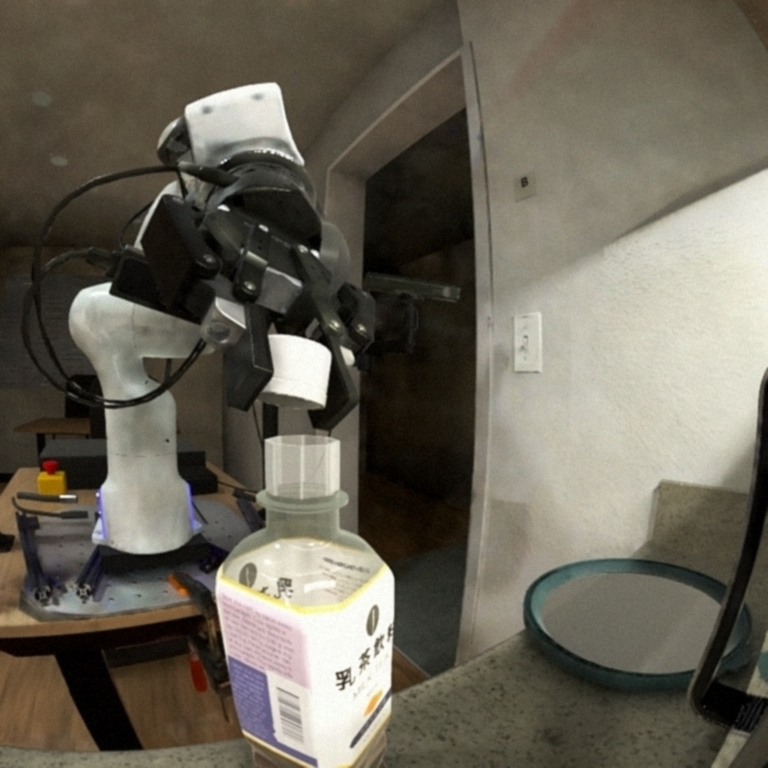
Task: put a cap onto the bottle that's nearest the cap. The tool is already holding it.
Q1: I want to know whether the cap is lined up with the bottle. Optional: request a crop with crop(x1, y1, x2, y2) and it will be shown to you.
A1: crop(210, 300, 410, 500)
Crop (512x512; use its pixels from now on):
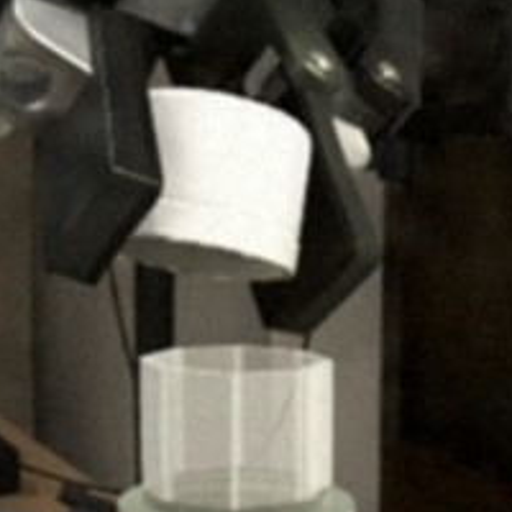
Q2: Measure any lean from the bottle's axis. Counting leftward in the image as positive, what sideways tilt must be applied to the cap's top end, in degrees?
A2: 9°
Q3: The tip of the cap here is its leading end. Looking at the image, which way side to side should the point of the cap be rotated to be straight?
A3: Right
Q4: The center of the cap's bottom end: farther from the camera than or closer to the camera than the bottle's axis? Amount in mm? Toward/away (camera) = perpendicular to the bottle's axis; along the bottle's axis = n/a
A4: Hard to tell from this view: probably between 2.0 mm farther and 13.0 mm farther. I'd look again from closer, or from another side.
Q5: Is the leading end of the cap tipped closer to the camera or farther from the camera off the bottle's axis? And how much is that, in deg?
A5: 10° closer
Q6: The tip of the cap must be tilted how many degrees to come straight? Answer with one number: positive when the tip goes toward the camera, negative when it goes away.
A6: -10°
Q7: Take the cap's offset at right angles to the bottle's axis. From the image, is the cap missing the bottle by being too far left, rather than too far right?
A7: Yes
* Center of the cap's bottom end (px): (187, 262)
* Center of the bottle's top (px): (236, 359)
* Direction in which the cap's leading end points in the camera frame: [-0.14, 0.97, -0.21]
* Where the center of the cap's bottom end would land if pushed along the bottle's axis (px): (186, 347)
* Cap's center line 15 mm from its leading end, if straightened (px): (189, 160)
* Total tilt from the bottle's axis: 14°
